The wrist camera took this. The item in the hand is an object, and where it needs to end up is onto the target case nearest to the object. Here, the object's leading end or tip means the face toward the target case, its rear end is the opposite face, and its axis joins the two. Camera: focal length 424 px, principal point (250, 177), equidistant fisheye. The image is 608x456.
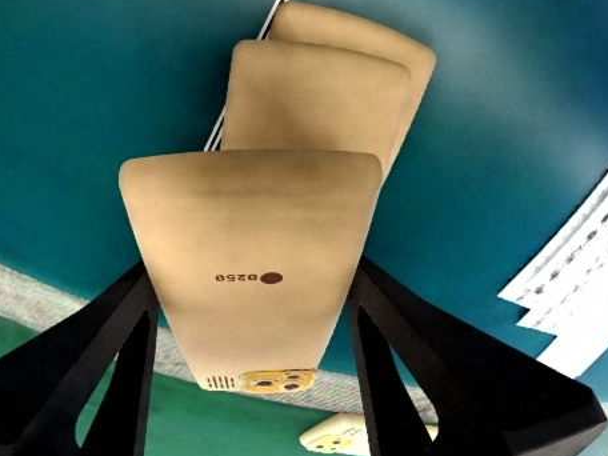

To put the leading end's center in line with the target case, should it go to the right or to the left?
Right
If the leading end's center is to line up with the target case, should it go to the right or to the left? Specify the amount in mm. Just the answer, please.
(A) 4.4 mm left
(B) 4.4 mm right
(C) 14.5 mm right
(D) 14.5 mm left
C
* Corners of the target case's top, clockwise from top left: (242, 57), (409, 80), (318, 356), (212, 352)
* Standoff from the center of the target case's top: 21.2 mm
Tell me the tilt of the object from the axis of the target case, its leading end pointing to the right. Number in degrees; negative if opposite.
1
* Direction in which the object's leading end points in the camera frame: [-0.02, -0.71, 0.70]
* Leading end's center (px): (253, 311)
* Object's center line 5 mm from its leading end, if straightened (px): (253, 323)
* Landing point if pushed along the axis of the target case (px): (251, 266)
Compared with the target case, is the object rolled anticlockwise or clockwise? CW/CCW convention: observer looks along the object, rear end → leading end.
Anticlockwise
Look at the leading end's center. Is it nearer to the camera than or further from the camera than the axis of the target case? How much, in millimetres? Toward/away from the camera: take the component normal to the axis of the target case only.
Further, 6.5 mm
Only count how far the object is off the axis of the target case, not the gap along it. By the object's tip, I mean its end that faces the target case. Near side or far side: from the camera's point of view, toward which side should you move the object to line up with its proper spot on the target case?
Near side
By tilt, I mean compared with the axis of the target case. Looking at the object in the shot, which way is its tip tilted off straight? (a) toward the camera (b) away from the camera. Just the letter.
a
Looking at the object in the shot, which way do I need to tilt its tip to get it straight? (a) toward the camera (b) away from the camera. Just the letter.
b
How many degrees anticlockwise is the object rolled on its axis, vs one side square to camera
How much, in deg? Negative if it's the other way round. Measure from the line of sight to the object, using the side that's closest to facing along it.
0
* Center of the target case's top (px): (291, 249)
